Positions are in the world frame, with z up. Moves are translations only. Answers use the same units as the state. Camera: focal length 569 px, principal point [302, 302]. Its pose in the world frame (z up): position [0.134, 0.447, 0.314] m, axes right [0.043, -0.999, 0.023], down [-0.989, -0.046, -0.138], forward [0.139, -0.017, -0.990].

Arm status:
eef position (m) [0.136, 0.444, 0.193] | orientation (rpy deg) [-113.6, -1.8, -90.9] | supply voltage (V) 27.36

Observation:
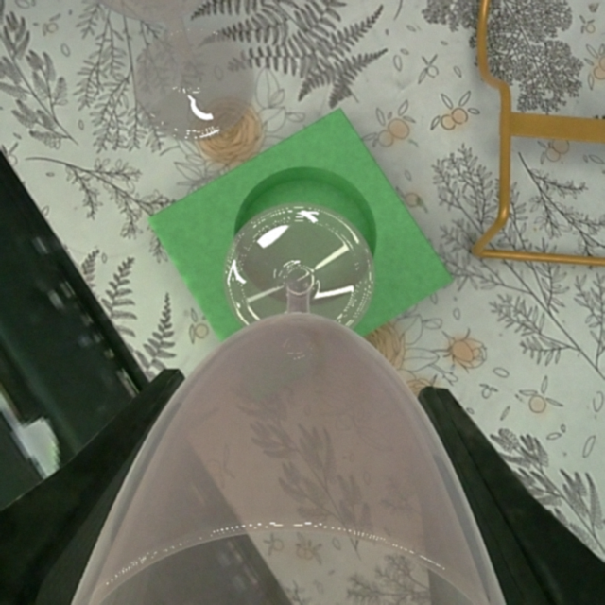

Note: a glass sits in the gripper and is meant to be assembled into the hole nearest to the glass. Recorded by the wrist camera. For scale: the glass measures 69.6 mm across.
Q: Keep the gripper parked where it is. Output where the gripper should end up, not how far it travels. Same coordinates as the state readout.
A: [0.136, 0.444, 0.193]

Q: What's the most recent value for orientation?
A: [-113.6, -1.8, -90.9]

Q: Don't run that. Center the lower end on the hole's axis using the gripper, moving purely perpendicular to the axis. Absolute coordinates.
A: [0.161, 0.442, 0.193]
